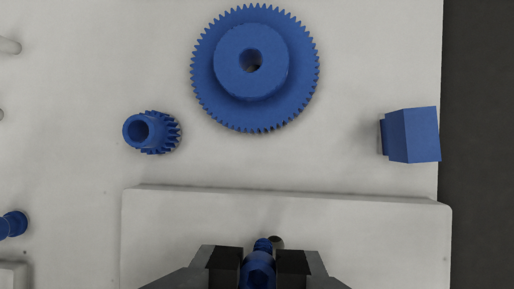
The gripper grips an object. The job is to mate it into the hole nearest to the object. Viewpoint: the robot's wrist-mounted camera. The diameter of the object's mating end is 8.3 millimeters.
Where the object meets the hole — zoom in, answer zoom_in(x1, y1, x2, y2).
zoom_in(220, 189, 320, 289)
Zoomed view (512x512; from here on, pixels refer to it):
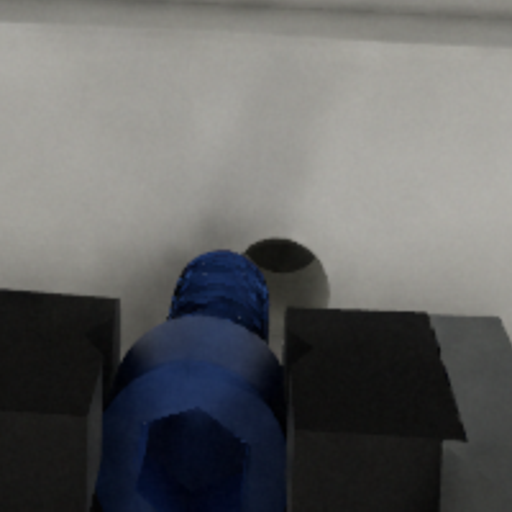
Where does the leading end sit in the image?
(222, 296)
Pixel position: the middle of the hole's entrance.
(278, 289)
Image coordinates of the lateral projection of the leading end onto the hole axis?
(277, 311)
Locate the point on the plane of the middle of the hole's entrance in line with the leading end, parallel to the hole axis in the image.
(225, 274)
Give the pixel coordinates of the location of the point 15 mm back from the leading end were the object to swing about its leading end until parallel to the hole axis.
(208, 385)
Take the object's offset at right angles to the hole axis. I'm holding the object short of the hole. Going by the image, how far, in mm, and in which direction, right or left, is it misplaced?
4.8 mm, left
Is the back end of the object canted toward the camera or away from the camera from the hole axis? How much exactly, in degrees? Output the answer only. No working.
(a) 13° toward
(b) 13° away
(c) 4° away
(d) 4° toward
d
